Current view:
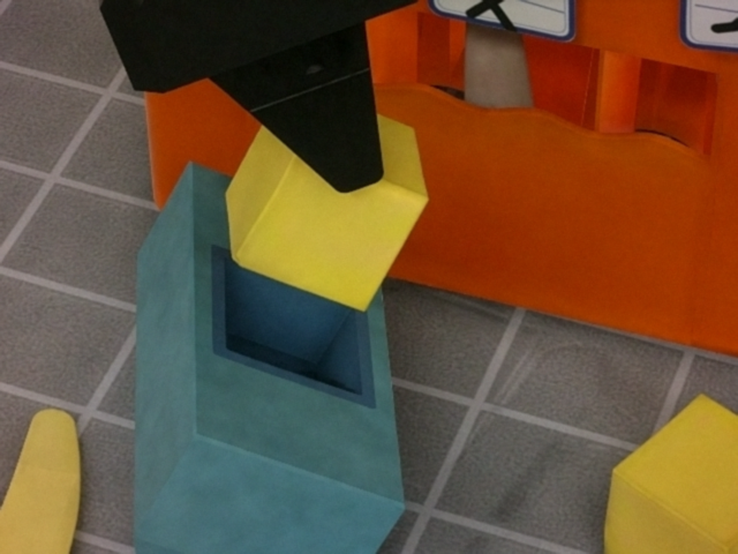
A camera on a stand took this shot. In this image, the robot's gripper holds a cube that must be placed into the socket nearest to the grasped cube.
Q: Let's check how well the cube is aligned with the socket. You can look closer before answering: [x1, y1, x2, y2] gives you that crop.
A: [100, 80, 430, 410]
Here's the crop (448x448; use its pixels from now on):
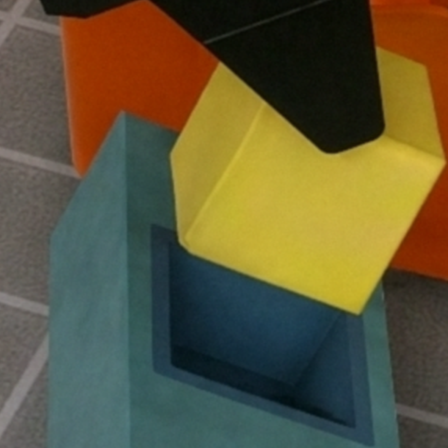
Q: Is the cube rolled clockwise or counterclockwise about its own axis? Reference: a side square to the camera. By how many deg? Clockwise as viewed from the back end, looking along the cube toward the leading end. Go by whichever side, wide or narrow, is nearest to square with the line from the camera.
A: counterclockwise, 17 deg
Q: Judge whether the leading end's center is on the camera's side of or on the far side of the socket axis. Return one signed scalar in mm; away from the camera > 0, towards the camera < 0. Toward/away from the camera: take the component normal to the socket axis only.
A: -4
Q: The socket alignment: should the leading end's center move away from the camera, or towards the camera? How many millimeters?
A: away, 4 mm
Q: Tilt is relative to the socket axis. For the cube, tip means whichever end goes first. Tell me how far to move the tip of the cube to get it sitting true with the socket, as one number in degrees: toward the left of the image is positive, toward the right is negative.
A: 3°
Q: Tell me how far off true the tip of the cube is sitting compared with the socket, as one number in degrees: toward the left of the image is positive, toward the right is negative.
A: -3°
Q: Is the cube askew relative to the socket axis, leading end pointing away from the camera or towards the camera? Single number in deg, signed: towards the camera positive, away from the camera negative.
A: +8
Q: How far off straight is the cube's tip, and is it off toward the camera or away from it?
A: 8°, toward the camera
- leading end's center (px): x=262, y=235
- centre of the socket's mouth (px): x=260, y=333
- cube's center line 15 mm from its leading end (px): x=299, y=165
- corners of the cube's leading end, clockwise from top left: x=166, y=155, x=341, y=221, x=360, y=318, x=178, y=250
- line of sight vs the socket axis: 57 deg
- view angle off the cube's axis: 66 deg
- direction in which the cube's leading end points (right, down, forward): [-0.44, 0.81, 0.40]
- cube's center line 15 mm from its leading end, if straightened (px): x=300, y=171
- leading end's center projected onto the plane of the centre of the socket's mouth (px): x=212, y=319
